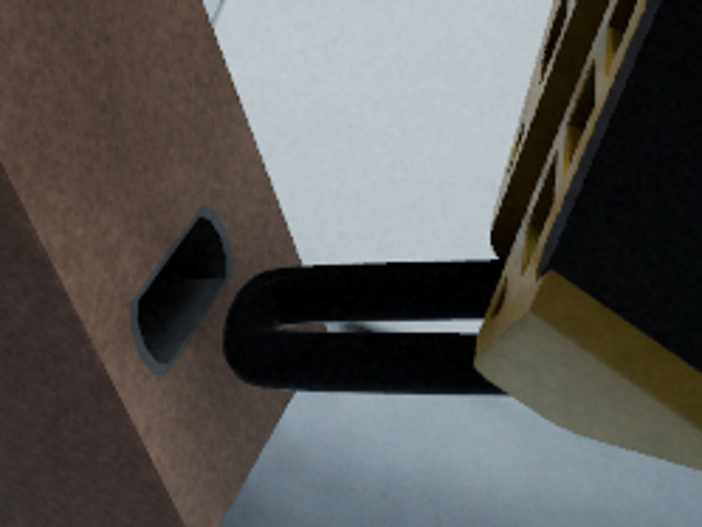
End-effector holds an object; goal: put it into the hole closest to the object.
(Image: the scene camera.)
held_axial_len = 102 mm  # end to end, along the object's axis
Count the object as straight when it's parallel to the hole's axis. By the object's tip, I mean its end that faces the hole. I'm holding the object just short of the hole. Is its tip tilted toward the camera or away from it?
Toward the camera.
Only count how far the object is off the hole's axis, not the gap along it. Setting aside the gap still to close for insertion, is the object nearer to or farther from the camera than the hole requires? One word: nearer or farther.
farther
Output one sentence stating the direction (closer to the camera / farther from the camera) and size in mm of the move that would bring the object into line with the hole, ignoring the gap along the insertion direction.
Move it 3.8 mm closer to the camera.
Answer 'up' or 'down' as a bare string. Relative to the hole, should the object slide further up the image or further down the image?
up
